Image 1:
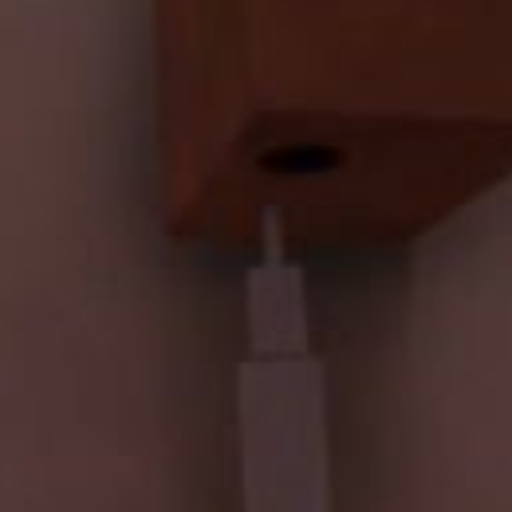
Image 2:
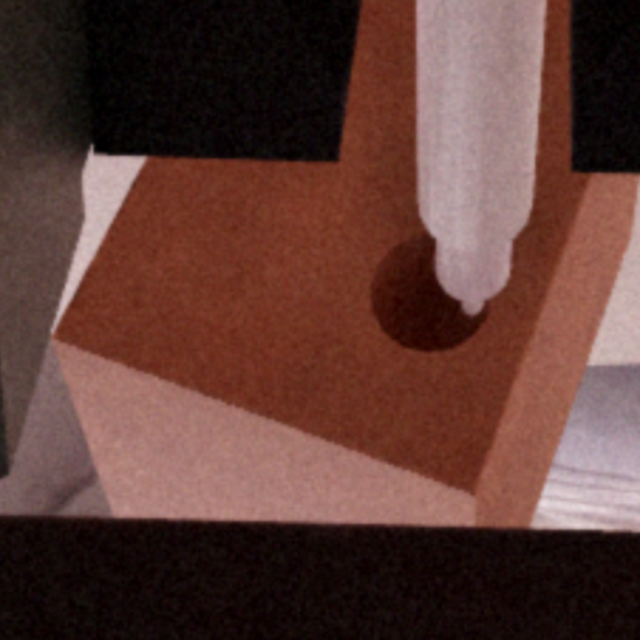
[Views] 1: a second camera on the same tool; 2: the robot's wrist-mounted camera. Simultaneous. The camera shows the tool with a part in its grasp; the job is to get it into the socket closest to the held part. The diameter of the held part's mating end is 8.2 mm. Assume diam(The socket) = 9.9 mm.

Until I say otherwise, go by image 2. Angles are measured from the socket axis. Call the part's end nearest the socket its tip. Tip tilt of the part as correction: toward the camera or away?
As correction, the tip should be tilted 4° away from the camera.
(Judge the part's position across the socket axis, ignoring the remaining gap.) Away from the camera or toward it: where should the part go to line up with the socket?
Away from it
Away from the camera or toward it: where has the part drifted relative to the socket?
Toward it
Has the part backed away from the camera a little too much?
No
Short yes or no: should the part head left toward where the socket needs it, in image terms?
Yes
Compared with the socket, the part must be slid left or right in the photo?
Left
